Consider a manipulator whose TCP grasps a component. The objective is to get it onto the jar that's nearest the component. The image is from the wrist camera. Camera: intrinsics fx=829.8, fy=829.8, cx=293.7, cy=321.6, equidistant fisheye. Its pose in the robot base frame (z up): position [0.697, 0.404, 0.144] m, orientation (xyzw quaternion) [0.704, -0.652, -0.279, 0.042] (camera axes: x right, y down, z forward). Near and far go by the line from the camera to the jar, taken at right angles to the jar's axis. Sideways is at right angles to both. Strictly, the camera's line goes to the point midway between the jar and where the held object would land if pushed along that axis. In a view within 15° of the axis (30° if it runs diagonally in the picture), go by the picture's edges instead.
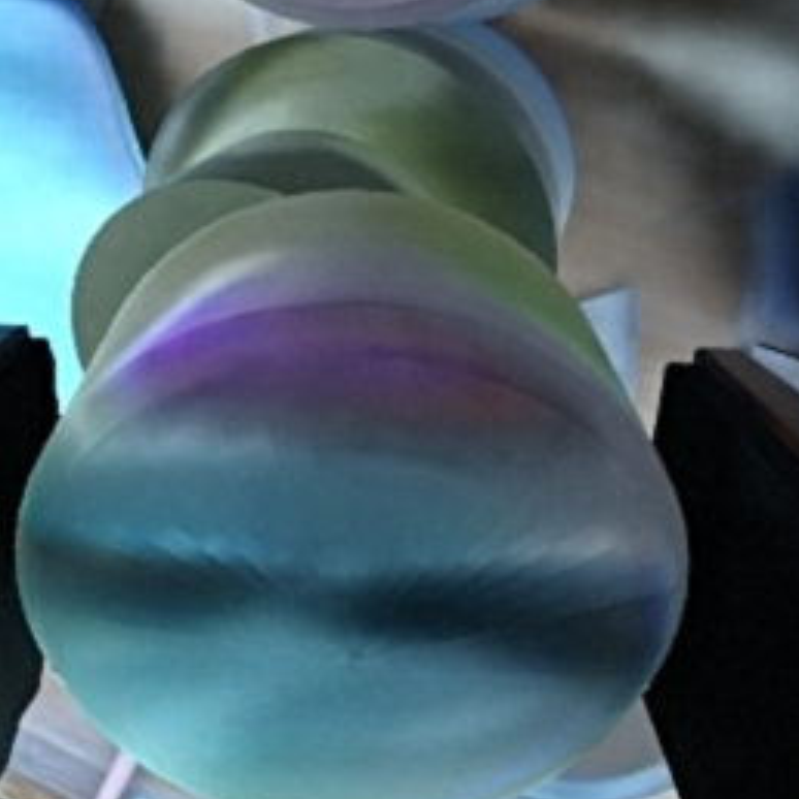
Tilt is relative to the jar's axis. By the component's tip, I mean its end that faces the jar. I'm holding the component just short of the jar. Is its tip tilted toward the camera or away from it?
Away from the camera.

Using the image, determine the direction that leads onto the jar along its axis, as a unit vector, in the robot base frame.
[0.00, 0.00, -1.00]

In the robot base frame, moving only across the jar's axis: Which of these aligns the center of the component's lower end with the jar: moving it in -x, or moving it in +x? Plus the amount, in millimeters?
+x, 3.1 mm

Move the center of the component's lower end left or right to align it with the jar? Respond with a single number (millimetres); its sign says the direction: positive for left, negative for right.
+13.6

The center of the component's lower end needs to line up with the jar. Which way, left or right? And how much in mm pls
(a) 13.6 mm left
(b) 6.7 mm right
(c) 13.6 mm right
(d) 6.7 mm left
a

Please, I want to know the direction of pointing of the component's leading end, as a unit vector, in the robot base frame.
[-0.04, 0.26, -0.96]

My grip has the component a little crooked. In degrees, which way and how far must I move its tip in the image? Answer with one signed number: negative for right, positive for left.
-12.5°

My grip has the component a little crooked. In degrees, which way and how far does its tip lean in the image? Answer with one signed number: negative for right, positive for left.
12.5°

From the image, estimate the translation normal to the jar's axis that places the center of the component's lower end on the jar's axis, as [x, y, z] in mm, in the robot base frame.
[3.1, 13.7, 0.0]
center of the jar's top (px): (239, 367)
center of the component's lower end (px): (353, 463)
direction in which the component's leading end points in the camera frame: [0.08, -0.41, 0.91]
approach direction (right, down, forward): [0.34, -0.42, 0.84]
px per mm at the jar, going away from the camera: 8.2
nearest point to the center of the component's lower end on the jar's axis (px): (207, 405)
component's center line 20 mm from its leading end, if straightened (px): (270, 624)
